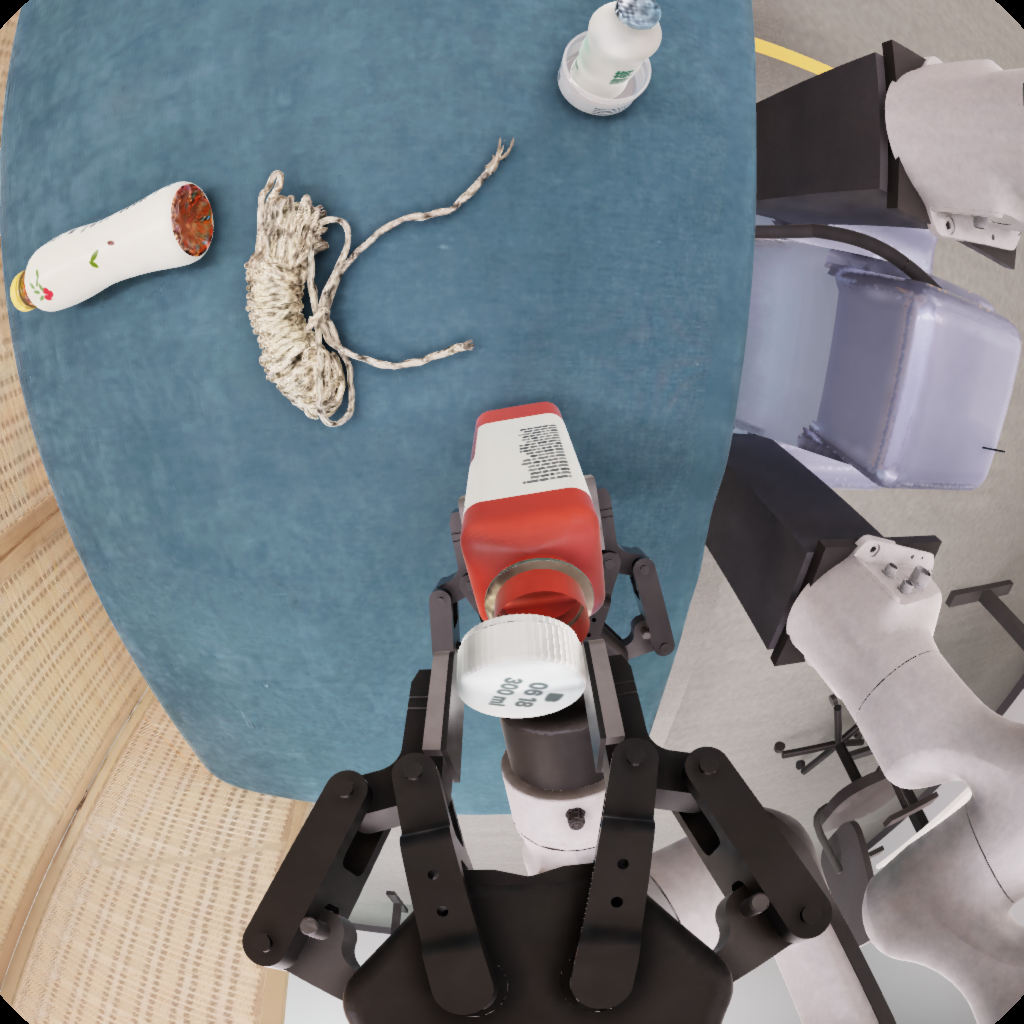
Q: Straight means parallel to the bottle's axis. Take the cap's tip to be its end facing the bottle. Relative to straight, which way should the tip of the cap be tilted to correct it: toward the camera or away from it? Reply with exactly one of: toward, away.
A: away

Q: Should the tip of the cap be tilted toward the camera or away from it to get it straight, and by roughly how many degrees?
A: Away from the camera, 12.0°

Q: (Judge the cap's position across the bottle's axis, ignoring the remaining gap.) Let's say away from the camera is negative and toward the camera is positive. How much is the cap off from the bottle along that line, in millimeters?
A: +8 mm

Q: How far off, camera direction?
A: 8 mm too close to the camera.

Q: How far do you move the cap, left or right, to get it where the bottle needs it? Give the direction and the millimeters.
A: 8 mm right

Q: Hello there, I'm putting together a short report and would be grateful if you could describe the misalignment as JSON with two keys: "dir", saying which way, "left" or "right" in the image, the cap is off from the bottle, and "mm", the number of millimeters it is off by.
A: {"dir": "left", "mm": 8}

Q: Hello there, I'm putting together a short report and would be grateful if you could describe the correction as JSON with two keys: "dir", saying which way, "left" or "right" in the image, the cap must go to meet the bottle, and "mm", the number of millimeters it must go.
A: {"dir": "right", "mm": 8}
